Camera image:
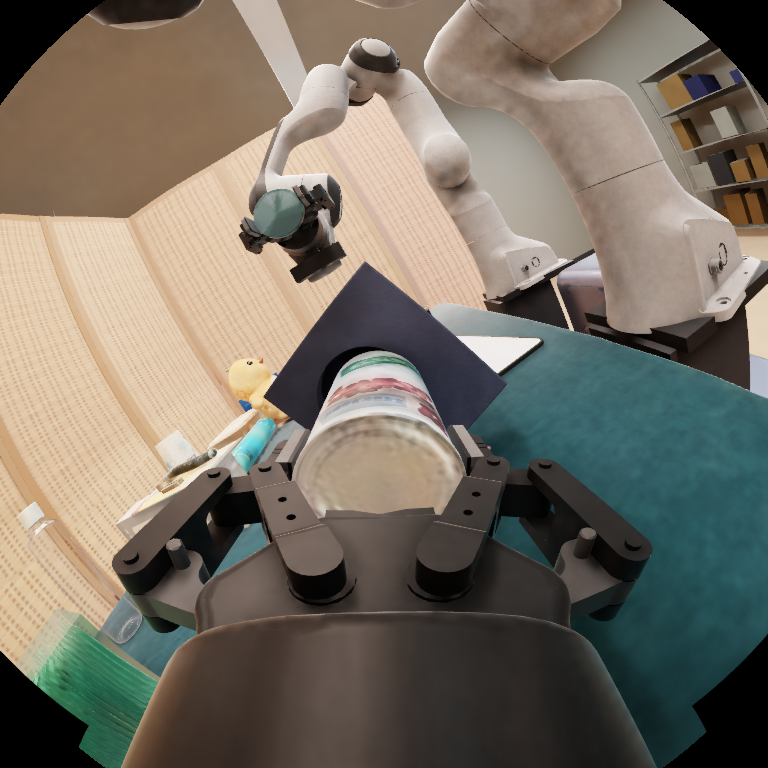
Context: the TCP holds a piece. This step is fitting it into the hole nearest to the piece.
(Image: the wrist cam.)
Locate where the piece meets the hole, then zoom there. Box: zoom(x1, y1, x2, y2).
zoom(260, 280, 520, 540)
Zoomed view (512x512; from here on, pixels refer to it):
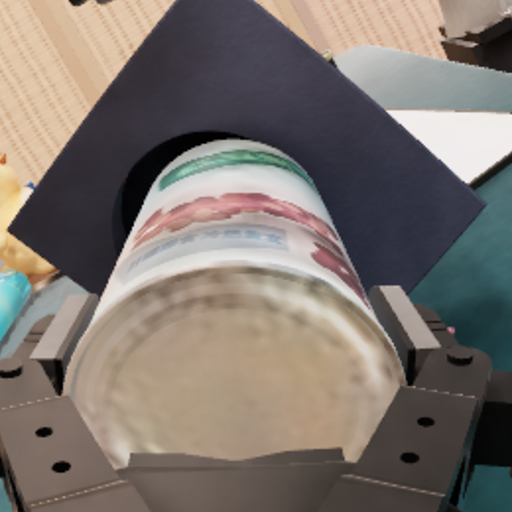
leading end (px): [233, 230]
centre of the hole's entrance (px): [210, 229]
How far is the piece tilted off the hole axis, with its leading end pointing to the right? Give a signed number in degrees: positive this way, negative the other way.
1
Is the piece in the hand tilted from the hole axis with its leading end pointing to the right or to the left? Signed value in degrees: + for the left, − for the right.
-1
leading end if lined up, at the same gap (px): [210, 230]
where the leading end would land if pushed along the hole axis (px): [233, 229]
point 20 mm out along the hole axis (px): [209, 248]
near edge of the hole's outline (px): [209, 130]
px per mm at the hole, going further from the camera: 2.7
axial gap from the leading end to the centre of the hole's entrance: 0.001 m
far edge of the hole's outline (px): [211, 319]
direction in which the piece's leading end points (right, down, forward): [-0.02, -0.28, 0.96]
